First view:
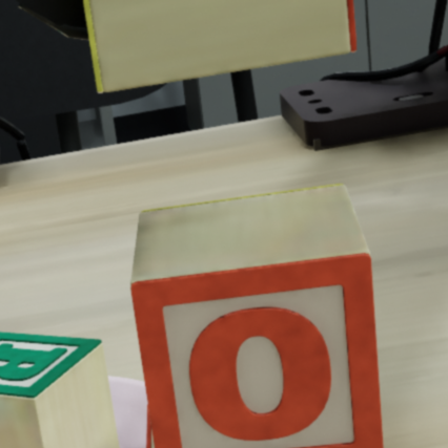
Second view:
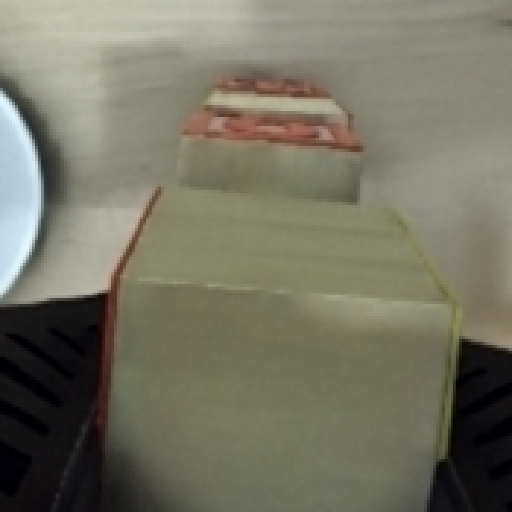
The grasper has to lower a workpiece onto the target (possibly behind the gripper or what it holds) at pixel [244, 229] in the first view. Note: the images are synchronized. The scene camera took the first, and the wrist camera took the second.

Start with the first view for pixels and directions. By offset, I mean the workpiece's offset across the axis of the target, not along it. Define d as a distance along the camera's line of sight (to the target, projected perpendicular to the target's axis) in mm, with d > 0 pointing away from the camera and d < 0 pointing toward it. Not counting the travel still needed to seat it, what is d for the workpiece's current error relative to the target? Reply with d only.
3.2
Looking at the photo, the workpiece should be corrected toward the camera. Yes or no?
Yes
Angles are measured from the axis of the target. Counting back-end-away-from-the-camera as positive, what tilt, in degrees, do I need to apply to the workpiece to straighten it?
-3 degrees
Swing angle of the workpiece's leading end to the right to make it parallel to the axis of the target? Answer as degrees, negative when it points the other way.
0
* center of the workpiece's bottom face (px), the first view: [223, 55]
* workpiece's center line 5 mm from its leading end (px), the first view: [218, 14]
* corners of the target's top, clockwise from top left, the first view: [138, 210], [346, 181], [372, 253], [128, 284]
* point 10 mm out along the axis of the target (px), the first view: [236, 155]
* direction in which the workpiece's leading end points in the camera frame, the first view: [0.18, 0.91, 0.38]
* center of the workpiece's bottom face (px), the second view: [265, 307]
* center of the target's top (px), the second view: [264, 232]
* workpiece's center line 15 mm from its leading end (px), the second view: [267, 370]
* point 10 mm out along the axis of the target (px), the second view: [265, 252]
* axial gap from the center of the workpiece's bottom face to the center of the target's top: 22.2 mm
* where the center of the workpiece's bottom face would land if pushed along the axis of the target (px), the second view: [263, 252]
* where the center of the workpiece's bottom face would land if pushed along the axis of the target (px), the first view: [241, 222]
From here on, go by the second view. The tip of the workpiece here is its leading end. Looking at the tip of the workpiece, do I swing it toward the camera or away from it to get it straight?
Away
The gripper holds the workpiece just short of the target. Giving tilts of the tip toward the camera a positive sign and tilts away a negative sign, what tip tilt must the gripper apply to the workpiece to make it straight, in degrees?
-3°
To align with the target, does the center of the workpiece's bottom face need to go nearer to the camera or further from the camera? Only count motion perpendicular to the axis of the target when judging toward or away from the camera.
nearer
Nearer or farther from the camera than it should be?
farther
